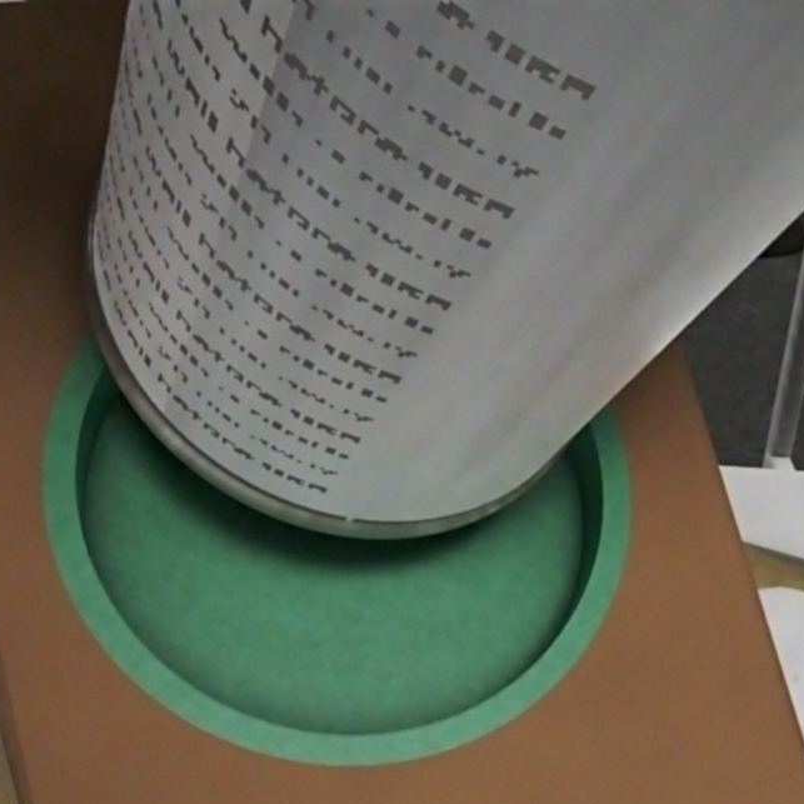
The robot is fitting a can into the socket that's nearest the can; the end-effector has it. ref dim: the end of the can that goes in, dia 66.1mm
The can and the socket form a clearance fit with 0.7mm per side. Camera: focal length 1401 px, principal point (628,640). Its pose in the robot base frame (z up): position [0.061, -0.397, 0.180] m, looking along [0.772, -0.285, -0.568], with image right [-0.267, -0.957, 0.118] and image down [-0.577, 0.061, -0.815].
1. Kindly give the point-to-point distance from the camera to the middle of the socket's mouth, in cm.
18.7 cm
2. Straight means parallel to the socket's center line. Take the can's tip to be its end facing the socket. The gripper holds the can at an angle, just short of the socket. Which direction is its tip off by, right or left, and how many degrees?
Left, 9 degrees
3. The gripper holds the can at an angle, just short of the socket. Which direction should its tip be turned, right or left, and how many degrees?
Right, 9 degrees
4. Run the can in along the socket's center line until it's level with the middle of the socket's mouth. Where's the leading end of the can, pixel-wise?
(353,320)
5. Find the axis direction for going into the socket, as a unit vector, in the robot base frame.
[0.66, 0.00, -0.75]
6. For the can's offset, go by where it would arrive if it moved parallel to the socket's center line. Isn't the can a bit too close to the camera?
No
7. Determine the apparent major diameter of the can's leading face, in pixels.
536 px
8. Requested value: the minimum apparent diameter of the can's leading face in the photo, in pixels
442 px
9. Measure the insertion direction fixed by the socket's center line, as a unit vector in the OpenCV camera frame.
[-0.26, 0.24, 0.94]
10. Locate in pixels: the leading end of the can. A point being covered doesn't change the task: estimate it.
(357,294)
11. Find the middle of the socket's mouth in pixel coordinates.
(352,479)
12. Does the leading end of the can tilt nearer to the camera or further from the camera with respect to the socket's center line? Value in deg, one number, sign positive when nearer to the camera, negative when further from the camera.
+3
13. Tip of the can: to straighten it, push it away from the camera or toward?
Away
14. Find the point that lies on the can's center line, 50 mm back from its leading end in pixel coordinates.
(482,58)
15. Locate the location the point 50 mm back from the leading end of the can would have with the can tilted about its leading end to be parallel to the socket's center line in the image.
(400,50)
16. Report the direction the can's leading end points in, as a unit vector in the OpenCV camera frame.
[-0.41, 0.24, 0.88]
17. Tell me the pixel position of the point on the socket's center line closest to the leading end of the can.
(357,458)
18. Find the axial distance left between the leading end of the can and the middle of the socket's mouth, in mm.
8 mm
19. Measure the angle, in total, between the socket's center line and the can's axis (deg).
9°
